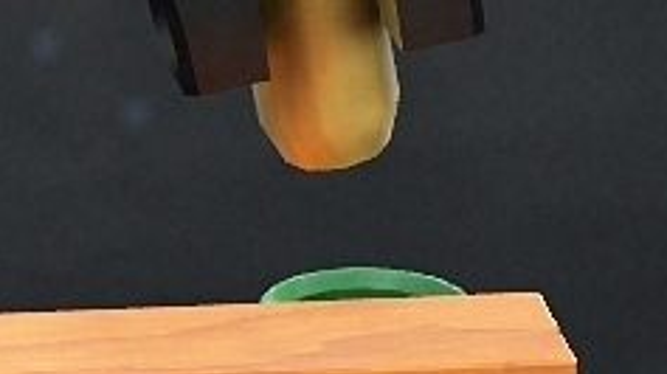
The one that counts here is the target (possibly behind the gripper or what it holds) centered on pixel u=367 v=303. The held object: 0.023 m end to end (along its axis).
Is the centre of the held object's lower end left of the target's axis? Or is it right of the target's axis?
left
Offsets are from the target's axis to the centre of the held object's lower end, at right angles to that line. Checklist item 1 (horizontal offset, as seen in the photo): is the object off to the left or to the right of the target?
Left
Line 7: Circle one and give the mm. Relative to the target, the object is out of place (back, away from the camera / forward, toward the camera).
Back, away from the camera, 3.8 mm
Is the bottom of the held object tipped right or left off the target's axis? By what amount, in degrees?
right, 11 deg
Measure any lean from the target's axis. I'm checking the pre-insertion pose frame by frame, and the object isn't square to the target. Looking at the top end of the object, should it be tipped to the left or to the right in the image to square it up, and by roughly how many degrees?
To the right, about 11°
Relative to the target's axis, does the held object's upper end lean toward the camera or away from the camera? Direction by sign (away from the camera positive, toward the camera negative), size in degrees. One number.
-1
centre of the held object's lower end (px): (338, 153)
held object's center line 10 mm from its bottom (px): (317, 40)
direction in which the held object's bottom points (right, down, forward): [0.18, 0.90, 0.40]
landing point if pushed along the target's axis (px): (336, 287)
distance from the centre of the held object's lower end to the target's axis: 4.6 mm
